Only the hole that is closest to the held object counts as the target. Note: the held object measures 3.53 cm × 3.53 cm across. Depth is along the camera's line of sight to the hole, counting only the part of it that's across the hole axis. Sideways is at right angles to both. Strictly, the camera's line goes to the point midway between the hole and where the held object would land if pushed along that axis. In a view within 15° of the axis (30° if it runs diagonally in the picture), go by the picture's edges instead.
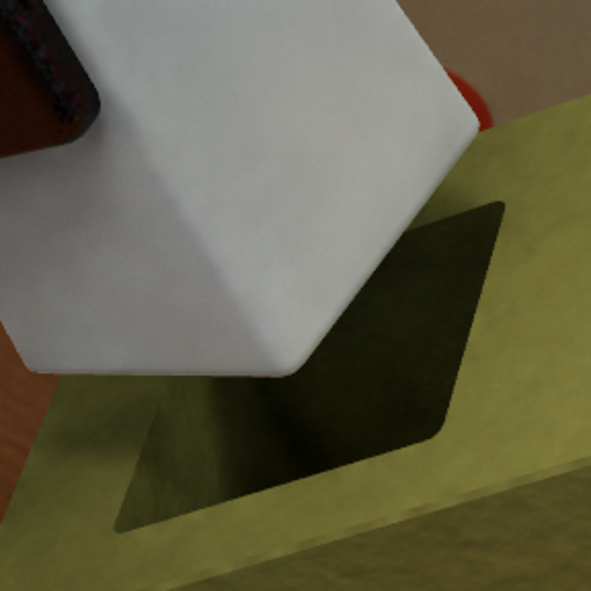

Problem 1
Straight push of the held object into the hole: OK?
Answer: Not yet. Turn the held object 22° counterclockwise, as seen from its rear end. Move the held object 1.6 mm left. Then push it straight in.
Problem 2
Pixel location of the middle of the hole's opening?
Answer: (311, 364)
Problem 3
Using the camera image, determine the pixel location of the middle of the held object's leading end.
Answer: (257, 253)
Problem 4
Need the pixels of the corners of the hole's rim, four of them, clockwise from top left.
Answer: (197, 300), (508, 196), (440, 436), (109, 537)
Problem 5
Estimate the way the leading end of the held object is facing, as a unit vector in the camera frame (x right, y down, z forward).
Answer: [0.43, 0.71, 0.56]
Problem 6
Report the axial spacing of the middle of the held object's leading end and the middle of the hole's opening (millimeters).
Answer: 12.9
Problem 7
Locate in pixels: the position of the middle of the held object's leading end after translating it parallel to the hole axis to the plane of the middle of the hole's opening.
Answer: (324, 353)
